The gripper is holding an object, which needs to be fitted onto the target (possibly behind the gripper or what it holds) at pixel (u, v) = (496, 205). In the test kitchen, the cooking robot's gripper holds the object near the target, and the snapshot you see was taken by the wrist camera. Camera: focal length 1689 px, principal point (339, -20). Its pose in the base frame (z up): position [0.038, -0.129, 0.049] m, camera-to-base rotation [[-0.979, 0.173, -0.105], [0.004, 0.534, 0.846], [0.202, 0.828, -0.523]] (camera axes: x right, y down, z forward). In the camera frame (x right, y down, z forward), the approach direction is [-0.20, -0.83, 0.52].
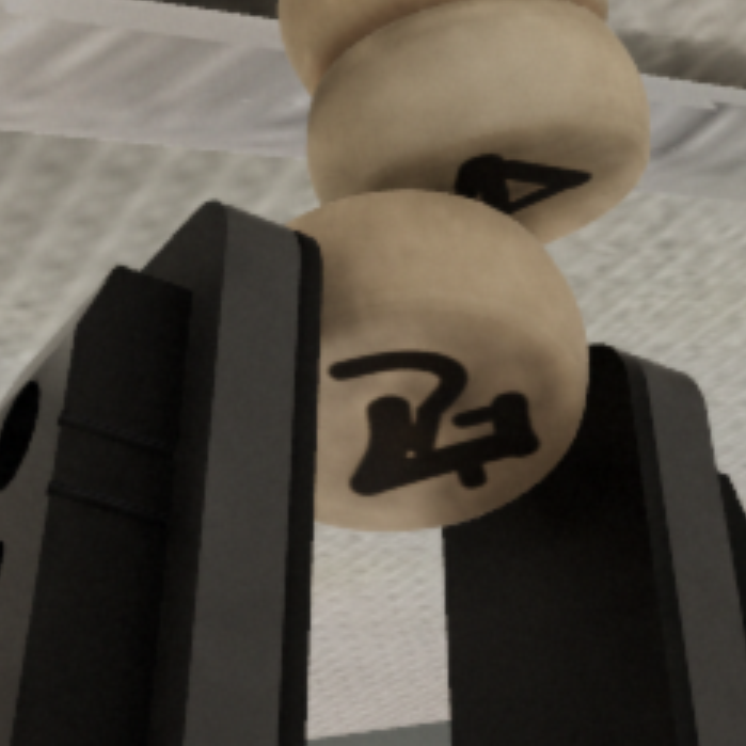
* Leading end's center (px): (390, 302)
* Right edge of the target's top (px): (655, 165)
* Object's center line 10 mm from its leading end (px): (405, 417)
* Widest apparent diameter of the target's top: 325 px
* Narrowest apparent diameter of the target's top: 128 px
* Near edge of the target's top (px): (484, 136)
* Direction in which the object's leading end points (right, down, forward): [-0.07, -0.59, 0.80]
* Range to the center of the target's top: 12.3 cm
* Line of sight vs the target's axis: 67 degrees
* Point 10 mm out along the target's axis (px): (532, 335)
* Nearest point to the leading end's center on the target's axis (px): (515, 275)
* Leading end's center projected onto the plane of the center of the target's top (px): (374, 231)

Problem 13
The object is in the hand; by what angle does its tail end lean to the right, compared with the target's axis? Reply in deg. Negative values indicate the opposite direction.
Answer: -4

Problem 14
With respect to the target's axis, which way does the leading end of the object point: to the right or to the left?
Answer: Right

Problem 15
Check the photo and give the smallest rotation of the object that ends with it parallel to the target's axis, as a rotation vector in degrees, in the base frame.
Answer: [-21, -7, 0]

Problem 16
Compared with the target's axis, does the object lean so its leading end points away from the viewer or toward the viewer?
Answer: Away

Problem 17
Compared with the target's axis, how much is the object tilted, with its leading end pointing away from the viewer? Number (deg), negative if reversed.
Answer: +22

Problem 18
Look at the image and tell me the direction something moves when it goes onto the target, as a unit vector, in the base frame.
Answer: [0.00, 0.00, -1.00]

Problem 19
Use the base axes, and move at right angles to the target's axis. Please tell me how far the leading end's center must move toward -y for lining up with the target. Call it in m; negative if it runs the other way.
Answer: +0.0005

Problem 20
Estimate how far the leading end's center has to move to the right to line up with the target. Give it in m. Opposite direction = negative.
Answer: +0.0090

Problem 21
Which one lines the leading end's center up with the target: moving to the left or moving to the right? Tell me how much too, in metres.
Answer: Right, 0.0090 m
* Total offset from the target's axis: 0.0090 m
